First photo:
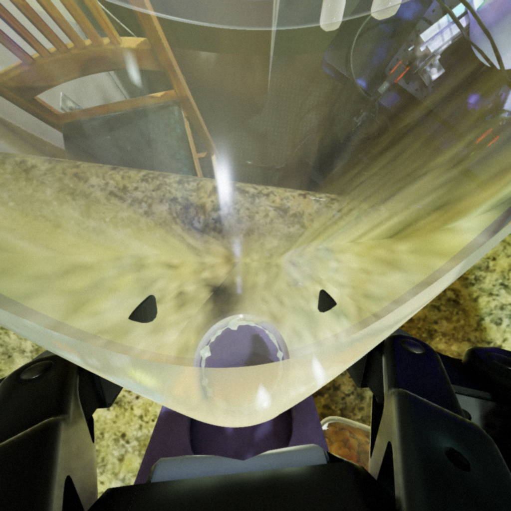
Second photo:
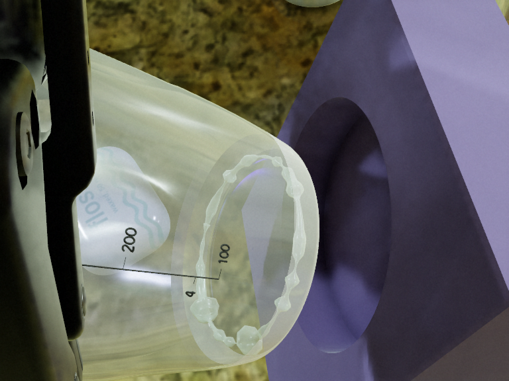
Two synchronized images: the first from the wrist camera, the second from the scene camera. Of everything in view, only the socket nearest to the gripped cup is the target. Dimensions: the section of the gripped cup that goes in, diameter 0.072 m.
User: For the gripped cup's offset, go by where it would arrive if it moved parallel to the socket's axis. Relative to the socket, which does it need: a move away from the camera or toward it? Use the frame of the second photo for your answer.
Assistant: toward
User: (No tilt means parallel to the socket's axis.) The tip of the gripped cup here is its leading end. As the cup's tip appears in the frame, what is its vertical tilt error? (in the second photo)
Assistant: Tip tilted down
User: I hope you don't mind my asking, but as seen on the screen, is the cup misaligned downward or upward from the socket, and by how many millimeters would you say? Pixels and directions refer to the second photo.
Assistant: Downward, 8 mm
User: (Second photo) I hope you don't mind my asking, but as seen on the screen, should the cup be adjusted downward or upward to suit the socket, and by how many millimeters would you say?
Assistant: Upward, 8 mm
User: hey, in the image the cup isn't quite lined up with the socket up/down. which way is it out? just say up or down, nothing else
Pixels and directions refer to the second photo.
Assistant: down
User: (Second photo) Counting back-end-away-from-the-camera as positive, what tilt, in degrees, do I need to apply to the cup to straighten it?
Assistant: 13 degrees
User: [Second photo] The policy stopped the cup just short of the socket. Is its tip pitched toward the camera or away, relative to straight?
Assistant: Its tip is pitched away from the camera.
